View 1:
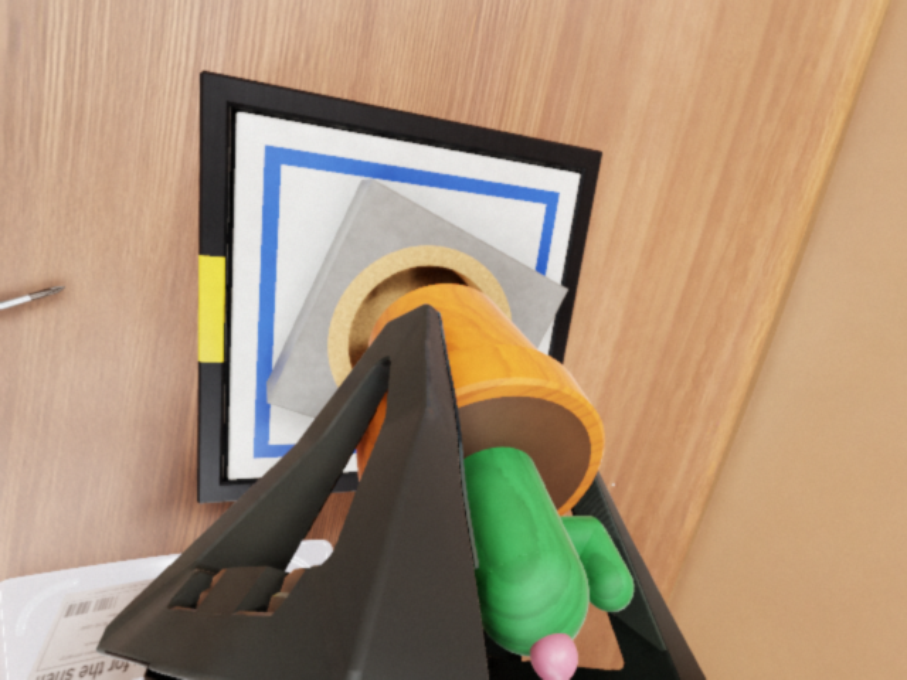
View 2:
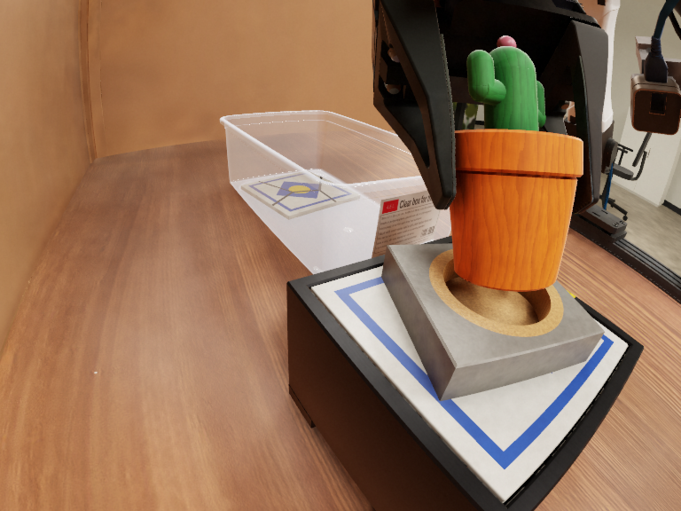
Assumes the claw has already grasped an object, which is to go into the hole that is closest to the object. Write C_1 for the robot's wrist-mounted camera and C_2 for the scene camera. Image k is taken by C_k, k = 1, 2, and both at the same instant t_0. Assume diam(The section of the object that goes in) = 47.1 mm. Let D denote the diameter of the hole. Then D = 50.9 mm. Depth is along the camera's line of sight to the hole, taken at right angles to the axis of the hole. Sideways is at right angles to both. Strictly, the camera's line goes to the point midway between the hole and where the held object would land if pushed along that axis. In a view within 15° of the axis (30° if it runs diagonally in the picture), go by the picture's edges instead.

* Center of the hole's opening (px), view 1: [425, 342]
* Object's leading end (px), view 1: [438, 344]
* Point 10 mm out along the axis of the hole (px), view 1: [435, 351]
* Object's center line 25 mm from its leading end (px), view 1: [457, 394]
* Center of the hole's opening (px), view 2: [498, 285]
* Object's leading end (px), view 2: [505, 273]
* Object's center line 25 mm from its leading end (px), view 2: [510, 214]
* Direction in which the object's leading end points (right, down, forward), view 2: [0.03, 0.97, 0.26]
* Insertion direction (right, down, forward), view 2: [-0.08, 0.84, 0.53]
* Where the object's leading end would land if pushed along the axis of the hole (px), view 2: [499, 288]
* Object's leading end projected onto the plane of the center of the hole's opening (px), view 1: [430, 338]

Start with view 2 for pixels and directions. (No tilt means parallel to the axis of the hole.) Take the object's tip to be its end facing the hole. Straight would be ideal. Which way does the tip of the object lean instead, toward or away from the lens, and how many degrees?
Toward the lens, 11°

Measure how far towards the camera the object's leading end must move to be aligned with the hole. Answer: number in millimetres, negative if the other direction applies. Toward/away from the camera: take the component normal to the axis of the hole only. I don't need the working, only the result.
-2.1

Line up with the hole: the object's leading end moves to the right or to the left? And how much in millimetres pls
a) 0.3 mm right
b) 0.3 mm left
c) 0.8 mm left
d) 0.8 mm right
c

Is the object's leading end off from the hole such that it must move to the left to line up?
Yes

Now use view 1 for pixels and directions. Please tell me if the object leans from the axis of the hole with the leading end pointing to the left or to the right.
Right

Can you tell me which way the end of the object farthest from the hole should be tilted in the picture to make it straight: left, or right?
Right
